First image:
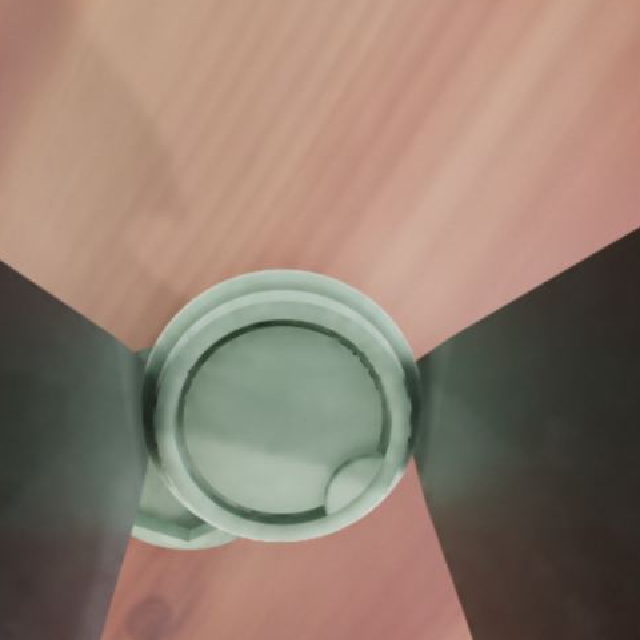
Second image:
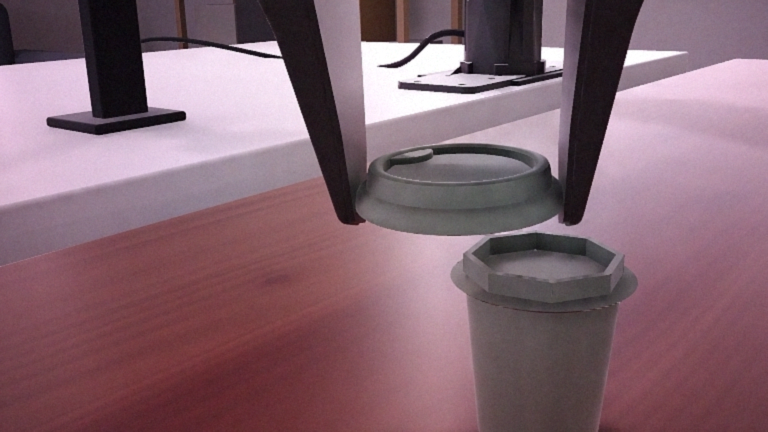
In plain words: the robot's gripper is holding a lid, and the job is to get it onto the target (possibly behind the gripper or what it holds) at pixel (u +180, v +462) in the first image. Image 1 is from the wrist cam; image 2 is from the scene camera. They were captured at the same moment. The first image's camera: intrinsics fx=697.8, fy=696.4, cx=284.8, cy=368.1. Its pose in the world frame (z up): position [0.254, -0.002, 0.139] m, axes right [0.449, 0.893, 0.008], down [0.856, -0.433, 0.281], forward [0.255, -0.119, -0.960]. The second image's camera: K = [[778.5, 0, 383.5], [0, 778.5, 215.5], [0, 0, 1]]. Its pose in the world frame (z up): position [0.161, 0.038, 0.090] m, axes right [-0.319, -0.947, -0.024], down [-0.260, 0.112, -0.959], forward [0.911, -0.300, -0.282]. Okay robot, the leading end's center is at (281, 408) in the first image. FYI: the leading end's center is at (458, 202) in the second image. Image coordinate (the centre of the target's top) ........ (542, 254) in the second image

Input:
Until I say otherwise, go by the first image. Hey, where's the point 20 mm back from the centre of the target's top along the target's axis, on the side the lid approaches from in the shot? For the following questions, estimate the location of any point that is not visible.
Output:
(159, 527)
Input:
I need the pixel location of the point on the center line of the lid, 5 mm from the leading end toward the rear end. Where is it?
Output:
(282, 420)
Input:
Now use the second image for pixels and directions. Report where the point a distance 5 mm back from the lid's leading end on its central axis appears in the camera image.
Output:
(458, 174)
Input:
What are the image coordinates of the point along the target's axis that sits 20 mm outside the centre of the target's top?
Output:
(546, 152)
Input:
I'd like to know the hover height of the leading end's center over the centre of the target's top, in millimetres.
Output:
13.9
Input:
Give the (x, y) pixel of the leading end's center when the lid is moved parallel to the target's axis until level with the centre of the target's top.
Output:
(458, 277)
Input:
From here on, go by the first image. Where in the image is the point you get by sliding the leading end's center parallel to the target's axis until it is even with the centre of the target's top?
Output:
(281, 376)
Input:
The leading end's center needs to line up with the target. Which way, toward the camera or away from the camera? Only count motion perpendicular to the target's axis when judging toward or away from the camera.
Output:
Away
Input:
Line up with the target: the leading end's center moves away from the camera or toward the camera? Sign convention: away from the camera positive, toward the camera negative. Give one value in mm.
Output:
16.5
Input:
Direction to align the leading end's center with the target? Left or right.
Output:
Left
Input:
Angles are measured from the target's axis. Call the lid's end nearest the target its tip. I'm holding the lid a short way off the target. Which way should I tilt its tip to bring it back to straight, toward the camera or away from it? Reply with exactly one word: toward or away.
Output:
toward
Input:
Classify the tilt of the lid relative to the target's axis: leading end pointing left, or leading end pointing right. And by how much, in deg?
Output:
1 degree left
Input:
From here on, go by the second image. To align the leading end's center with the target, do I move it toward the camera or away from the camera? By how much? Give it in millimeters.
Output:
13.9 mm away
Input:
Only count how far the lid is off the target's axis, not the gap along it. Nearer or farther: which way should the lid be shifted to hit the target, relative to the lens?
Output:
Farther
